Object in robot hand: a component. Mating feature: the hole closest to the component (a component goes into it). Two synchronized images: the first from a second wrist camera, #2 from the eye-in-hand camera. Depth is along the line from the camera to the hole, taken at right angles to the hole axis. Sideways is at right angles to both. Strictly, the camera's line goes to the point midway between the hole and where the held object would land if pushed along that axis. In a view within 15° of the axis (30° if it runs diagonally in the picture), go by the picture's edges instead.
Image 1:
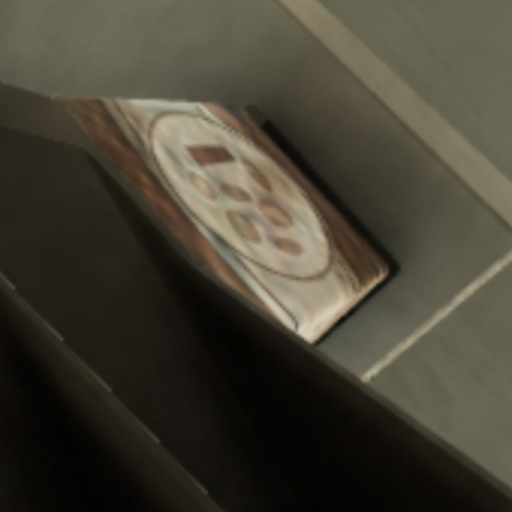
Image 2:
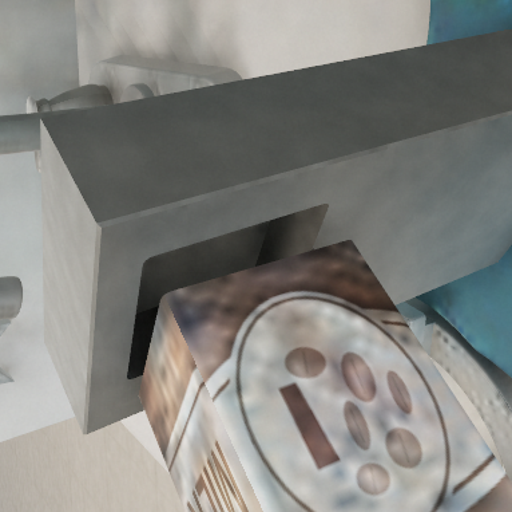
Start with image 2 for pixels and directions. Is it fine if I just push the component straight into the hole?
No. Swing the component's back end 4° right and 2° toward the camera, pivoting on its leading end. Then guide it straight in.
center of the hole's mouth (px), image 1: [252, 248]
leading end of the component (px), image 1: [235, 252]
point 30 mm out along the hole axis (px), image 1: [159, 275]
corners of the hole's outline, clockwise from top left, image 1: [251, 99], [403, 268], [253, 403], [133, 232]
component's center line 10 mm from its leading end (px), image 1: [211, 260]
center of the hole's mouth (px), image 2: [225, 294]
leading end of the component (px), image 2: [241, 321]
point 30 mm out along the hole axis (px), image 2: [309, 428]
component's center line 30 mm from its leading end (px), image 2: [319, 472]
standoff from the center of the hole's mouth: 7 mm
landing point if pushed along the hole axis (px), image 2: [225, 295]
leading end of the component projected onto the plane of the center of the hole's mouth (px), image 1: [253, 247]
